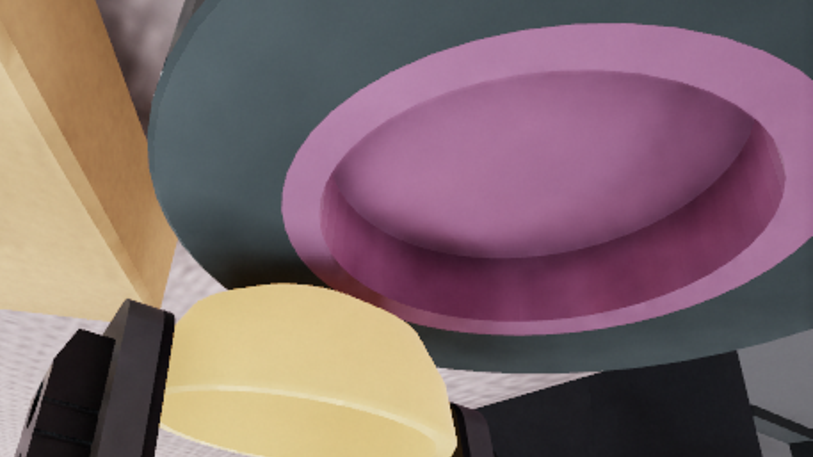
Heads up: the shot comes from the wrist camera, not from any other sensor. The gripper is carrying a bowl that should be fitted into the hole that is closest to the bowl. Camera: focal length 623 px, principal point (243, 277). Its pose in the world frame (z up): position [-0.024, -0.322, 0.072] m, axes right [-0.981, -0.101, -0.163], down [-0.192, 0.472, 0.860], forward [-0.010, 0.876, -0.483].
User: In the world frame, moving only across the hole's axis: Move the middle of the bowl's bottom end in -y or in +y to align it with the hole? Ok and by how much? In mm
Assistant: -y, 32 mm
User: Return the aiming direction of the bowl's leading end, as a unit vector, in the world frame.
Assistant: [0.01, -0.06, -1.00]
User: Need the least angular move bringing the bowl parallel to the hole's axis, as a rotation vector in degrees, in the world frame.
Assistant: [3, 1, 0]
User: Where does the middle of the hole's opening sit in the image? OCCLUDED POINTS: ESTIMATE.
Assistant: (521, 229)
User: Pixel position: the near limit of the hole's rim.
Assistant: (576, 69)
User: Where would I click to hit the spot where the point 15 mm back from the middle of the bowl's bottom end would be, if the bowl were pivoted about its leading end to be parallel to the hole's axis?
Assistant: (292, 403)
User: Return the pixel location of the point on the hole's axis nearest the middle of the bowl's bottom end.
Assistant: (522, 244)
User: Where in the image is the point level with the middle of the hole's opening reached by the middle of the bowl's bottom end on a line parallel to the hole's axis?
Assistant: (305, 306)
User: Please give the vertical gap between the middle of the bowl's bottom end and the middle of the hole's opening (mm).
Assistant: 2 mm
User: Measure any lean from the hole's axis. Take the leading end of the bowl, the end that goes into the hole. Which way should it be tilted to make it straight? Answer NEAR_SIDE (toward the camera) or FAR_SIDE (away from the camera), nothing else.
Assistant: FAR_SIDE
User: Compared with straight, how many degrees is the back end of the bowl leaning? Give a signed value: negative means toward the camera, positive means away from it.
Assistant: +3°
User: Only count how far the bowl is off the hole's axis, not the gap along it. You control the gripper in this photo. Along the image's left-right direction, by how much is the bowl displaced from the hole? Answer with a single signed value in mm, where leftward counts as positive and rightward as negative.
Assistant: +30 mm
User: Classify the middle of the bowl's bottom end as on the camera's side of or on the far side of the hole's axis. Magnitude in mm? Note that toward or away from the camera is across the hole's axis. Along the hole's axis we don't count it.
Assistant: far side, 25 mm
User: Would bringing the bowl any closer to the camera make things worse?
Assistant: No
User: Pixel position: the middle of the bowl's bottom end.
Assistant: (303, 318)
